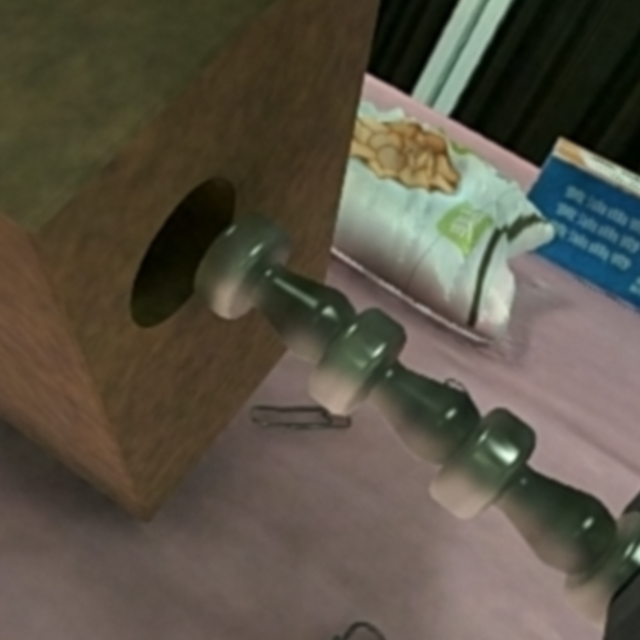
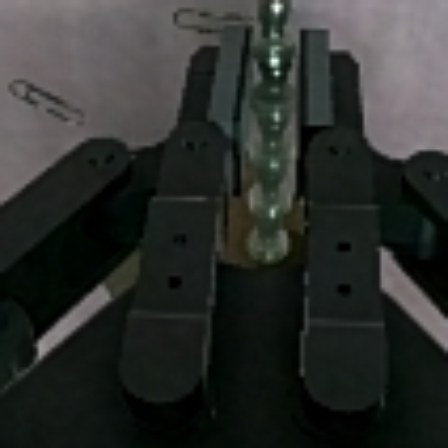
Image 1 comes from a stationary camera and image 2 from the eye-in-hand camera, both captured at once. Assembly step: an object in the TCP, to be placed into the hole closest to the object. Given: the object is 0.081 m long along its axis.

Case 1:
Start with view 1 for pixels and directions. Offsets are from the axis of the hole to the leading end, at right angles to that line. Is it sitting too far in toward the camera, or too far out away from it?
Too far out away from it
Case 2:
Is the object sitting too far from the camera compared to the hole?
Yes
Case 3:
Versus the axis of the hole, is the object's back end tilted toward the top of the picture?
no
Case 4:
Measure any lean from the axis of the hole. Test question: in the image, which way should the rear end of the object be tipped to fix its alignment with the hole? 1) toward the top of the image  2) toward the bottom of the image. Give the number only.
1
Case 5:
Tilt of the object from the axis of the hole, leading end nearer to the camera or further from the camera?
nearer
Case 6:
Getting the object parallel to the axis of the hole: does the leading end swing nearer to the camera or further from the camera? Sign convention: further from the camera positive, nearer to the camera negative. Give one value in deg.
+2
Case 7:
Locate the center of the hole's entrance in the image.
[185, 254]
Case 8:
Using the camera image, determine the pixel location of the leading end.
[224, 252]
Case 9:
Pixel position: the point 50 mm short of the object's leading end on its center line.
[616, 552]
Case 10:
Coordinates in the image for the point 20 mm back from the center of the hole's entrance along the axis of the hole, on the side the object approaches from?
[346, 356]
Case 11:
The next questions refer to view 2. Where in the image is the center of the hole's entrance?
[286, 253]
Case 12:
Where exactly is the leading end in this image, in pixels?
[267, 249]
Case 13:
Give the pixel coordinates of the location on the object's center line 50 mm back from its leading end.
[270, 105]
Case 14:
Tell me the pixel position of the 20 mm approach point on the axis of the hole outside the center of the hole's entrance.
[287, 206]
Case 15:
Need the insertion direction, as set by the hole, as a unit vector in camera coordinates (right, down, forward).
[-0.04, 0.80, 0.59]
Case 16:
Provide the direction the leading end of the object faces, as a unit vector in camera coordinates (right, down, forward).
[-0.05, 0.86, 0.51]
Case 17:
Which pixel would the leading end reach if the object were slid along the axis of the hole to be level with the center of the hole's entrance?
[267, 253]
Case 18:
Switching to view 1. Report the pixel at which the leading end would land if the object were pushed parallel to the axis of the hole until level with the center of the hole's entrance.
[211, 244]
